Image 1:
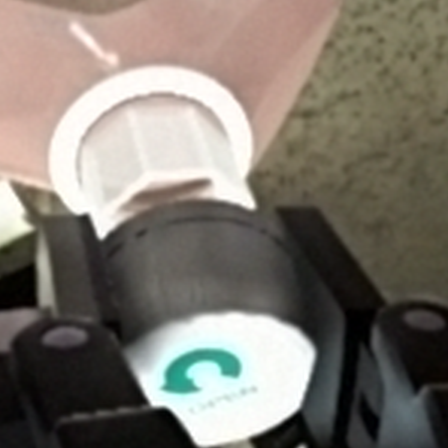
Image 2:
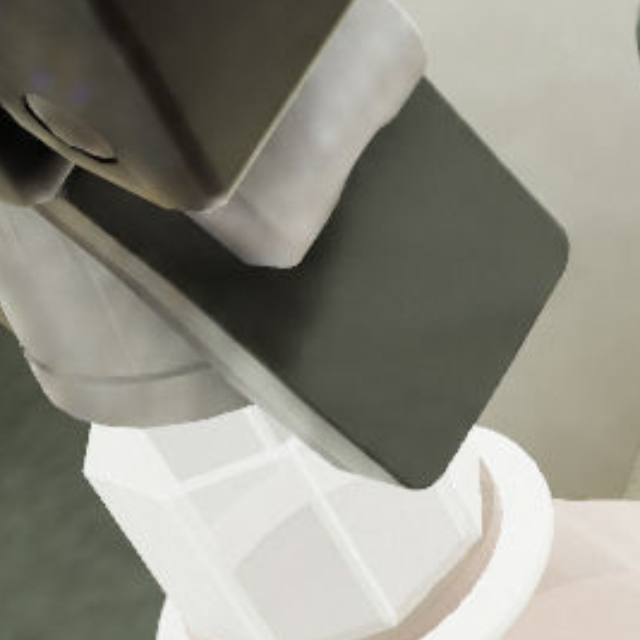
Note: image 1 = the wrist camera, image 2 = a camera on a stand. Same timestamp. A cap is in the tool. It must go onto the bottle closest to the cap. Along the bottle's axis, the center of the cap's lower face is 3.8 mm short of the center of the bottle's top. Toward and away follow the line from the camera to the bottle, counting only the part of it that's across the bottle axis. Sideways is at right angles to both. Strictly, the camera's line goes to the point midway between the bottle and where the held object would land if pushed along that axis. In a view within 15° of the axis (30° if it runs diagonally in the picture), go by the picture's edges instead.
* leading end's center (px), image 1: [186, 275]
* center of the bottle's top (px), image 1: [174, 236]
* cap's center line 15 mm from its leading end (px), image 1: [201, 353]
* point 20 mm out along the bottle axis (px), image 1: [202, 329]
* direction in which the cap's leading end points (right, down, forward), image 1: [-0.01, -0.65, 0.76]
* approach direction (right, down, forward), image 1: [-0.06, -0.57, 0.82]
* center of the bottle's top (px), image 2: [235, 374]
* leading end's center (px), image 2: [240, 291]
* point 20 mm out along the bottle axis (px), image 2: [100, 160]
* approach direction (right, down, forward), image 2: [0.38, 0.76, 0.53]
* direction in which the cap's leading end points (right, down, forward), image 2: [0.29, 0.81, 0.51]
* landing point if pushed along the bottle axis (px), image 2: [264, 330]
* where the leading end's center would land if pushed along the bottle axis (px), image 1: [182, 259]
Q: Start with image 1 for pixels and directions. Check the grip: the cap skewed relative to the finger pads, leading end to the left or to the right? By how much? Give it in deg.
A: 0.4° right
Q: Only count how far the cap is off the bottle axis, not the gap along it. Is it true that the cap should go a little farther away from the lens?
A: No
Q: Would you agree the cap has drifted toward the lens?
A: No
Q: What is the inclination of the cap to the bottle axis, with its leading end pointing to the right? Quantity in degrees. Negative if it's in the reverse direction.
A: 4.1
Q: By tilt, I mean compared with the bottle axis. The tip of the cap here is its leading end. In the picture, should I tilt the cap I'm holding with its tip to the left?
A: Yes
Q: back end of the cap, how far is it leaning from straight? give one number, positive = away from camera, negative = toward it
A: +4.4°
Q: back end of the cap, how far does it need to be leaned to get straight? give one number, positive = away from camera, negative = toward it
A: -4.4°
